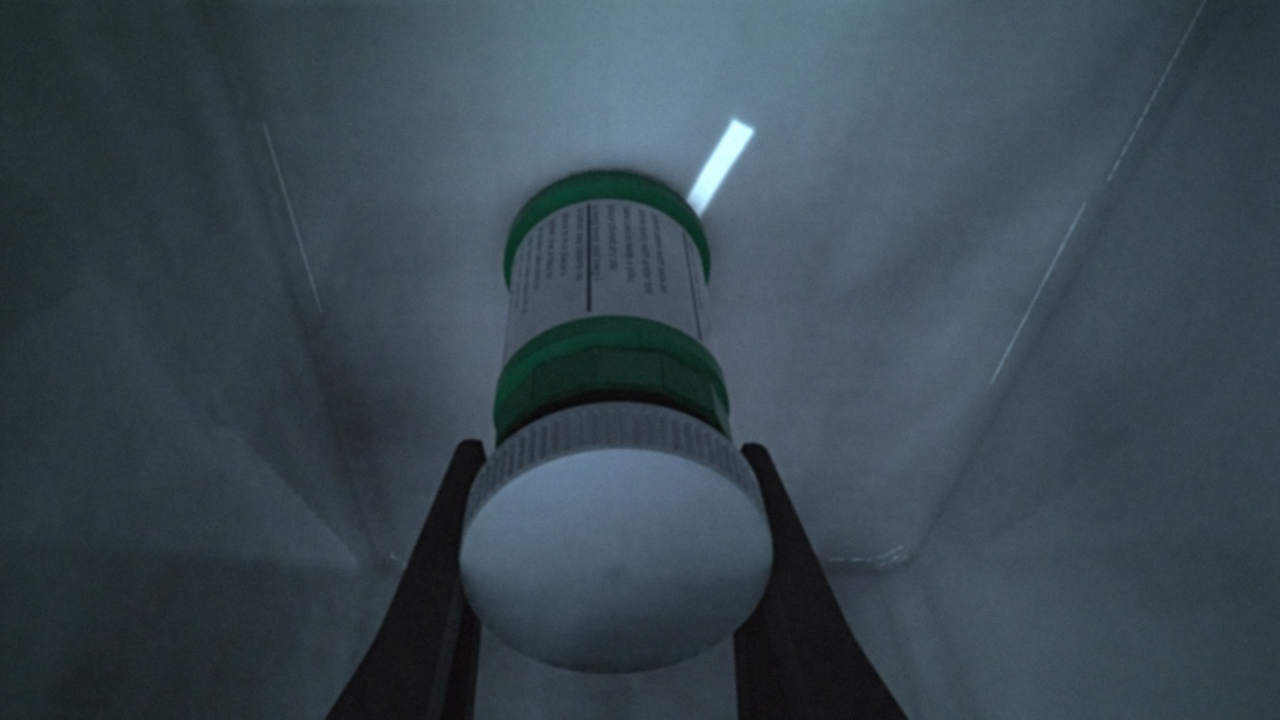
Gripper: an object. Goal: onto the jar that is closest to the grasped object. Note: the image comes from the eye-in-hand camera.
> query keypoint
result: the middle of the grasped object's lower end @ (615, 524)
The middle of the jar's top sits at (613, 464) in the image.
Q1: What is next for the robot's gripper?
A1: Tilt the object's tail end 13 degrees away from the viewer, pivoting on its leading end. Move the object 2 mm toward the viewer. Then guide it straight on.
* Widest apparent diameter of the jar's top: 240 px
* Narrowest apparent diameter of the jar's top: 149 px
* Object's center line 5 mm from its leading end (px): (616, 550)
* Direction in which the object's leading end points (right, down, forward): [-0.05, -0.51, 0.86]
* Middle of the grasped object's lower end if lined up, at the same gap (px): (615, 517)
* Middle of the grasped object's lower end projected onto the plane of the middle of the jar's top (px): (614, 471)
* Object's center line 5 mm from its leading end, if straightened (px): (616, 556)
